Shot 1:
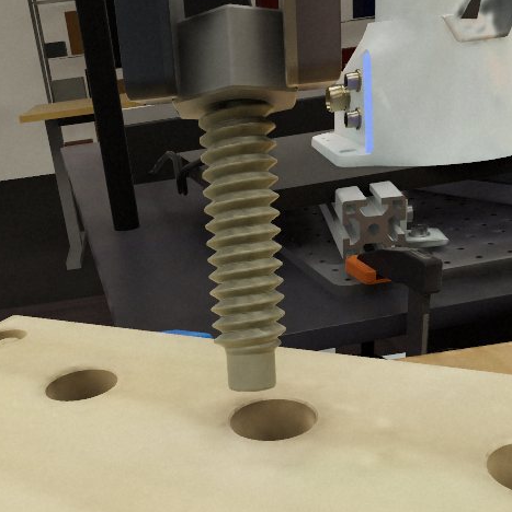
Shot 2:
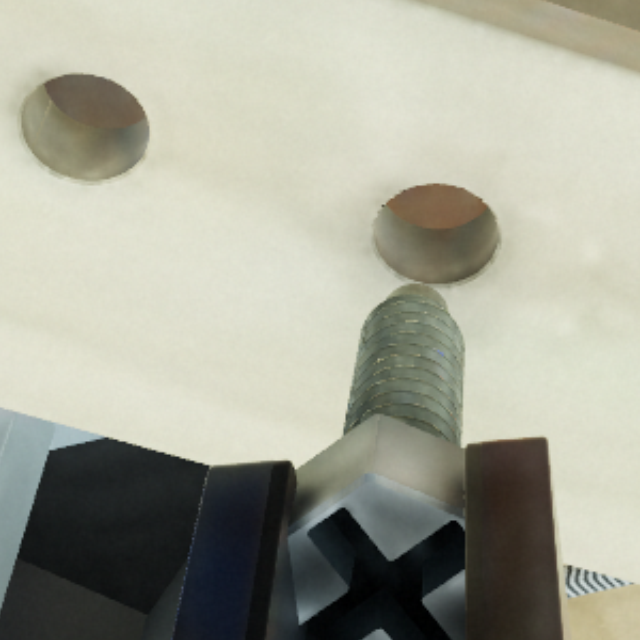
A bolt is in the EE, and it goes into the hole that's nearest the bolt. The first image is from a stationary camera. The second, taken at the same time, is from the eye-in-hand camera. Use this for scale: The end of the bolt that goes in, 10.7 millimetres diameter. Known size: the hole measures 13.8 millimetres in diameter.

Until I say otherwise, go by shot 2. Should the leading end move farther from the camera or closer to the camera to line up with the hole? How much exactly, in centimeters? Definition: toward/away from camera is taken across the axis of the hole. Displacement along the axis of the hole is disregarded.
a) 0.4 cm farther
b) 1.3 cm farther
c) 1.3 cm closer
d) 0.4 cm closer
d

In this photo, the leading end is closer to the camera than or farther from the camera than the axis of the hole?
farther

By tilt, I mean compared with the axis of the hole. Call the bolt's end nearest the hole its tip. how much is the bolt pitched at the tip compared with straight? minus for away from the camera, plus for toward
-17°

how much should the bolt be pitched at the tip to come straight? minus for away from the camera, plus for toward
+17°

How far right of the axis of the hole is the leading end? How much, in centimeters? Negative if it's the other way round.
-0.2

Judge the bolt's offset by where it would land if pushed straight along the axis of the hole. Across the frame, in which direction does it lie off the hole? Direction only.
left
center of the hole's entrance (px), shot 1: (272, 417)
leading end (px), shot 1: (252, 388)
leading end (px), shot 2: (415, 313)
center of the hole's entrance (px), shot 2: (436, 236)
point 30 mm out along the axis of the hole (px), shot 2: (431, 441)
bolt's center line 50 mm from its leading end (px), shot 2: (386, 585)
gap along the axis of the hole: 0.8 cm
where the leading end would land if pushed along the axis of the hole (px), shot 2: (417, 267)
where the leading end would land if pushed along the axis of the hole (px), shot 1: (256, 431)

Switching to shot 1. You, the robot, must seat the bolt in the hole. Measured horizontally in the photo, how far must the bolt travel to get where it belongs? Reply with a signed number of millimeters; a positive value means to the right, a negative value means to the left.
+3 mm

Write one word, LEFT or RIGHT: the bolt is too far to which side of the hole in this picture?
LEFT
